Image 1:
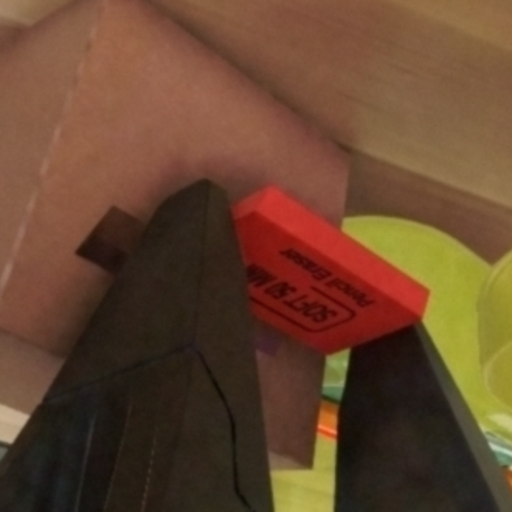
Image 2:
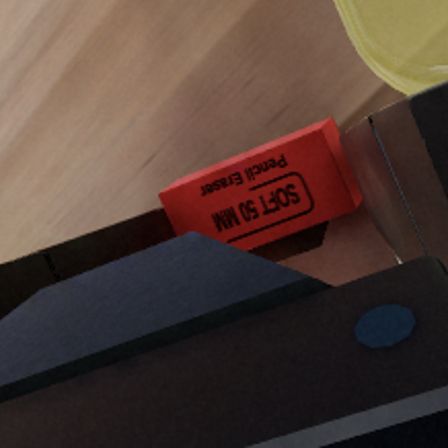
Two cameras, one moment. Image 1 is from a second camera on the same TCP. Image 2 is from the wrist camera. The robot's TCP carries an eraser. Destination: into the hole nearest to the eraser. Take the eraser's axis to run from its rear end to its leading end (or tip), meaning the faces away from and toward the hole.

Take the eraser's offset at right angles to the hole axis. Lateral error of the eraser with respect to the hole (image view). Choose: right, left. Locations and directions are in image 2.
Right
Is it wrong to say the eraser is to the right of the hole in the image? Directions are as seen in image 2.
No
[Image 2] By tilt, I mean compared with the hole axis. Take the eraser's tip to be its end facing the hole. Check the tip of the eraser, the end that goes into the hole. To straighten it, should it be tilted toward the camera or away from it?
Away from it
